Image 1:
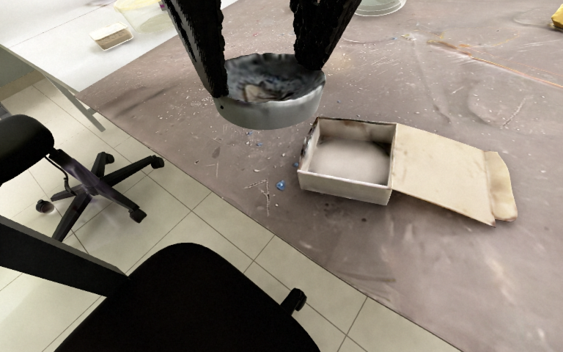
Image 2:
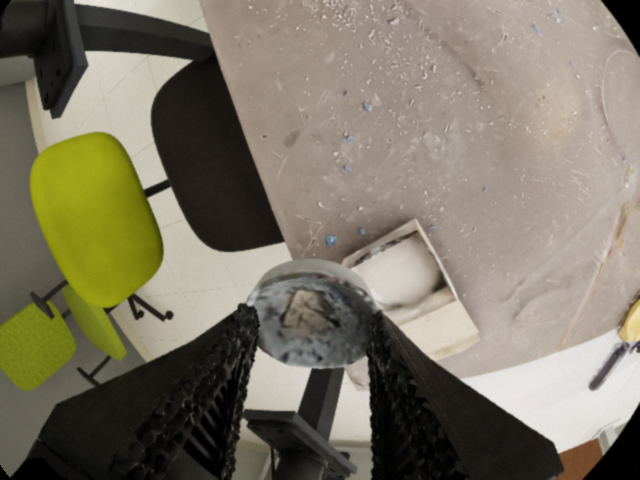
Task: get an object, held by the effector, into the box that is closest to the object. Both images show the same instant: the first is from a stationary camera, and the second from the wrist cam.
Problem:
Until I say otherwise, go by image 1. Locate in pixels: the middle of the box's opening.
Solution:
(349, 147)
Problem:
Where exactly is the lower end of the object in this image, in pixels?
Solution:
(267, 102)
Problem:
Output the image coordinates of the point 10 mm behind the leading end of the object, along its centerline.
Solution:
(266, 81)
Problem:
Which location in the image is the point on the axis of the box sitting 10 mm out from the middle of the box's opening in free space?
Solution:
(350, 135)
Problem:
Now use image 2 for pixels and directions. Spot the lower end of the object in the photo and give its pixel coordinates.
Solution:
(312, 308)
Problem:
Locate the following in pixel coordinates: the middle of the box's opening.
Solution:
(400, 288)
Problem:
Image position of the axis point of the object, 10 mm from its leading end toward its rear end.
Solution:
(311, 325)
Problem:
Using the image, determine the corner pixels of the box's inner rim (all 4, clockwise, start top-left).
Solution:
(339, 274), (418, 232), (456, 301), (385, 332)
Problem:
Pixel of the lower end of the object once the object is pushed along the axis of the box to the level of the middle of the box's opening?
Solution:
(333, 255)
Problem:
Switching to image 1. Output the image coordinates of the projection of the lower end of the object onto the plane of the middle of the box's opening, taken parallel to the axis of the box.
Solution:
(282, 163)
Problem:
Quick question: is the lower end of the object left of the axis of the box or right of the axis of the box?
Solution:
left
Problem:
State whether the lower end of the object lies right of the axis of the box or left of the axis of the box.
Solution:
left
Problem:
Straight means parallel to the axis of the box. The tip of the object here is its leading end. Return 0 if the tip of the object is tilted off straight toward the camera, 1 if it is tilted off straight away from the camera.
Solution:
0
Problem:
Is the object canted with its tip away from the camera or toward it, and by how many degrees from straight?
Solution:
Tip toward the camera, 6°
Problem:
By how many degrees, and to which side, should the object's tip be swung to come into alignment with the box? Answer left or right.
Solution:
9 degrees, right
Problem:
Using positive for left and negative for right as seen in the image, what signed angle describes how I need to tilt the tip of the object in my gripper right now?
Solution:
-9°
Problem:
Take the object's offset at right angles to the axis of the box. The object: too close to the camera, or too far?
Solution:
Too close
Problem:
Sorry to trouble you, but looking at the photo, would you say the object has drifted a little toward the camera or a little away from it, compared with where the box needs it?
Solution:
toward
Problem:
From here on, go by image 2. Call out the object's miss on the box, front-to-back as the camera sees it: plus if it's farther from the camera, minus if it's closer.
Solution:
-16 mm
